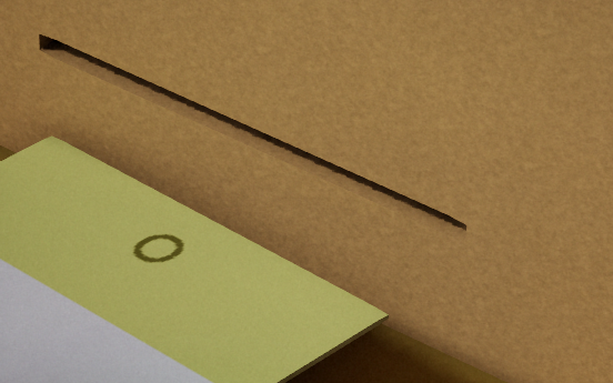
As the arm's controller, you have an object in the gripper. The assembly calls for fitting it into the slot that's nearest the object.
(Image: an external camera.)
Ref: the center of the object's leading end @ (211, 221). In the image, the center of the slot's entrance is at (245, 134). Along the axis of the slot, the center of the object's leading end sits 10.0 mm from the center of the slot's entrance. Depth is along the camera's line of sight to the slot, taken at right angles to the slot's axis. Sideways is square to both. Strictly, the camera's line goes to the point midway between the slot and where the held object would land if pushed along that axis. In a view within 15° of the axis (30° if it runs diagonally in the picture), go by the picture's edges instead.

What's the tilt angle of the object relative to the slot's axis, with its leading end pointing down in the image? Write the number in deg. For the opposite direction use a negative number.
8.3
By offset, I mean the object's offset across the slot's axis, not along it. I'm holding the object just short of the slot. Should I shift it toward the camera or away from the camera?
I should shift it toward the camera.
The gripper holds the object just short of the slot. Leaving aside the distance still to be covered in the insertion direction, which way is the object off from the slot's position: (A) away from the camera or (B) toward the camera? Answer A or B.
A
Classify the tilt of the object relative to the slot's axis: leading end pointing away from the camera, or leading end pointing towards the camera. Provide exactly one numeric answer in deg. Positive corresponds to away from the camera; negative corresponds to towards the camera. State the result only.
-9.4
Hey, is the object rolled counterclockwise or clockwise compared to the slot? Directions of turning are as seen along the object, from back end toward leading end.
Counterclockwise
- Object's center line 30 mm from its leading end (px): (47, 318)
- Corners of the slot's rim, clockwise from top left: (39, 32), (466, 223), (465, 243), (39, 51)
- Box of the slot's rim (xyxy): [39, 32, 466, 243]
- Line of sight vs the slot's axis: 49.2 degrees
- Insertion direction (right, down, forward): [0.51, -0.47, 0.72]
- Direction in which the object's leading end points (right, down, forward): [0.69, -0.42, 0.60]
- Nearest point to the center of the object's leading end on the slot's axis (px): (204, 168)
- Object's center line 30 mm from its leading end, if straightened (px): (80, 331)
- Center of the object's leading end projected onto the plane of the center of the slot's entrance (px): (252, 187)
